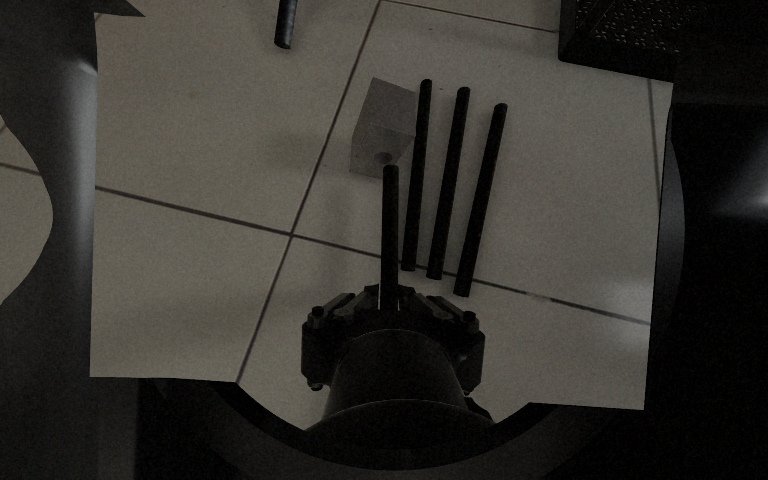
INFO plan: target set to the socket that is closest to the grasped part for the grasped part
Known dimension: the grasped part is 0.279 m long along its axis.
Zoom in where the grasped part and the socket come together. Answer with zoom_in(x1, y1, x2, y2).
zoom_in(350, 140, 450, 240)
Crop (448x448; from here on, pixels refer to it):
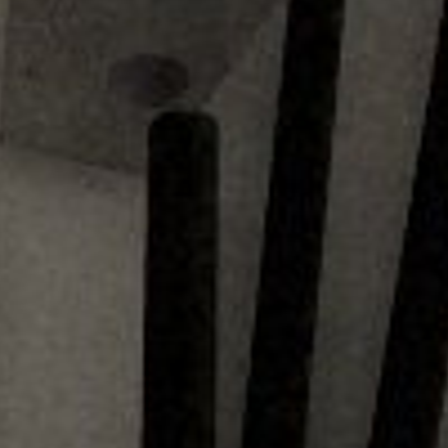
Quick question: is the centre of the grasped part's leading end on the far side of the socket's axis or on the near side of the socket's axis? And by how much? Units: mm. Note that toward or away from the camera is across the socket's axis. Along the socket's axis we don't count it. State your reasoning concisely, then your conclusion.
Leading end at (184, 129), socket at (149, 81)
Gap along the axis ≈ 14.1 mm
Pushed straight in, it lands at (185, 81)
Its miss has a component of 0.6 px to the near side
Scale that way ≈ 2.39 px/mm
Offset = 0.6 / 2.39 = 0.3 mm
Answer: Near side, 0.3 mm
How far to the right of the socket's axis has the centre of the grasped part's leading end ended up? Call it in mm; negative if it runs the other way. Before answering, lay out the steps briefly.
Leading end at (184, 129), socket at (149, 81)
Gap along the axis ≈ 14.1 mm
Pushed straight in, it lands at (185, 81)
Its miss has a component of 36.3 px right
Scale that way ≈ 3.88 px/mm
Offset = 36.3 / 3.88 = 9.4 mm
Answer: +9.4
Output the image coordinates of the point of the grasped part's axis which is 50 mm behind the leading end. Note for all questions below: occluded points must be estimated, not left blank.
(181, 312)
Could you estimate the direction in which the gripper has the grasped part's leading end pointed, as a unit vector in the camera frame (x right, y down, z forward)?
[0.02, -0.96, 0.27]
